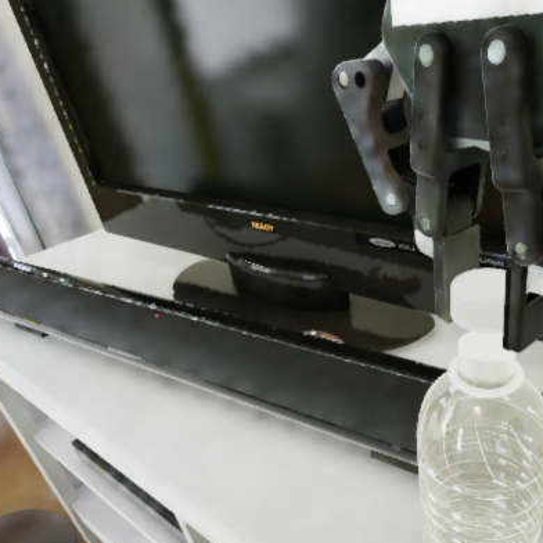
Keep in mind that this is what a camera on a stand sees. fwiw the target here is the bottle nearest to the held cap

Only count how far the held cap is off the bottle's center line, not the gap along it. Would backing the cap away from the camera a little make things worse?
No
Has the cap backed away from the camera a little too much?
No
